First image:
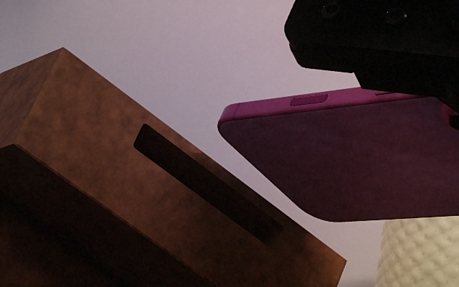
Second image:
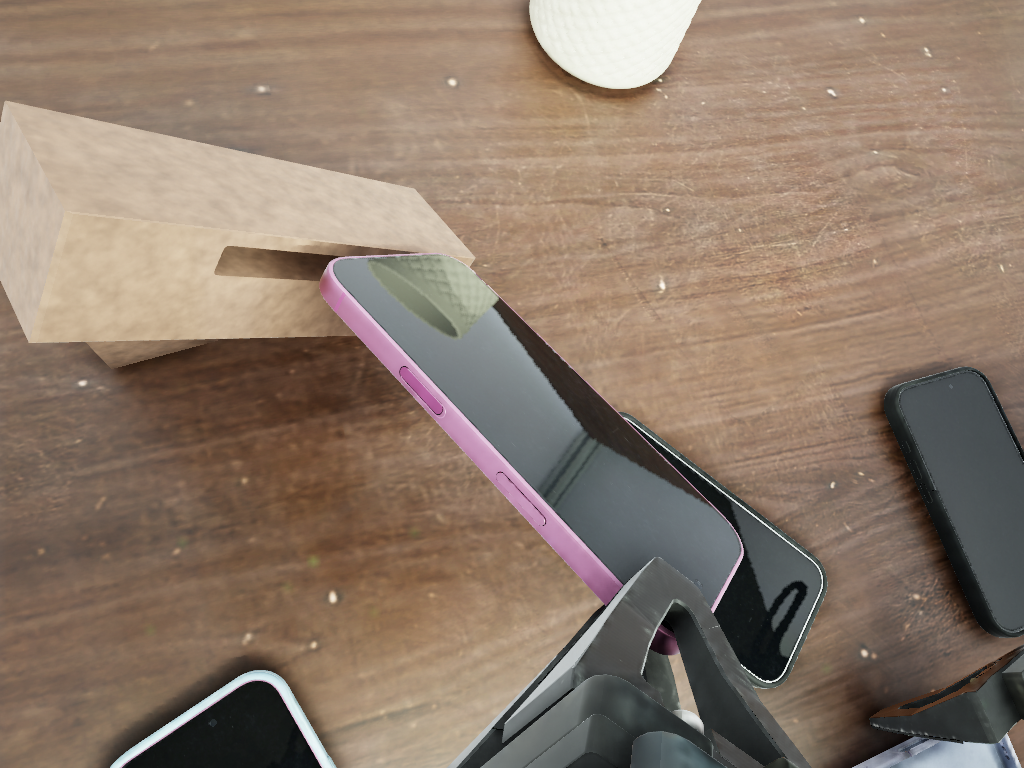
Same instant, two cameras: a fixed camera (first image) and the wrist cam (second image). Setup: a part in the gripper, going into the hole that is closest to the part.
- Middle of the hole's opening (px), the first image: (210, 187)
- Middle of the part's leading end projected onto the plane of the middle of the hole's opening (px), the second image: (367, 237)
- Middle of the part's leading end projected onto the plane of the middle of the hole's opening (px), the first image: (244, 172)
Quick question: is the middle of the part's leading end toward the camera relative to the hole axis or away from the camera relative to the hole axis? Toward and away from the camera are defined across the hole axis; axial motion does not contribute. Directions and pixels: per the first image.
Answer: Away
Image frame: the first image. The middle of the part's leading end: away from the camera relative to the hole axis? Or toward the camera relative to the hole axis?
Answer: Away
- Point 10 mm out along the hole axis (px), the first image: (225, 183)
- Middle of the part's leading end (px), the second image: (387, 262)
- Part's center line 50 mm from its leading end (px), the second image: (486, 363)
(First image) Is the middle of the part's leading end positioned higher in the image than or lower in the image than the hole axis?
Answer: Higher
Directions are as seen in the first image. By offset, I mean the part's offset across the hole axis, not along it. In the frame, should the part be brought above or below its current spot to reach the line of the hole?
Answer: Below
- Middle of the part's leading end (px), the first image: (264, 166)
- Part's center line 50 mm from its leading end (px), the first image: (362, 157)
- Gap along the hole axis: 13 mm
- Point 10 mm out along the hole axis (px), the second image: (337, 287)
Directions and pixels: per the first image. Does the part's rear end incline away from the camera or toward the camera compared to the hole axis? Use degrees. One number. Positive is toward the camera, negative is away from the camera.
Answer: -6
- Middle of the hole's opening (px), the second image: (323, 268)
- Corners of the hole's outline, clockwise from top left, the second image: (225, 245), (410, 262), (397, 285), (212, 275)
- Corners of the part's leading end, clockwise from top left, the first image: (222, 116), (312, 199), (305, 215), (214, 132)
